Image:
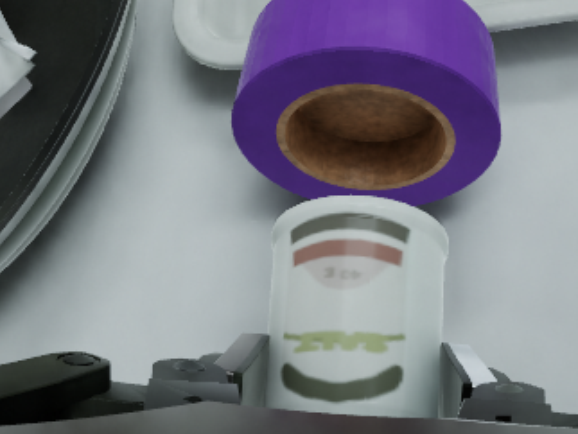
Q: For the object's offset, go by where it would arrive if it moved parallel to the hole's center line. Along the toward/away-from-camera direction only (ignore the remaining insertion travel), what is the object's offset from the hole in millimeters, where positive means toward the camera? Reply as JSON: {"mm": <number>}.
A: {"mm": 10.1}
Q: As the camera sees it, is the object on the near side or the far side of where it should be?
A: the near side
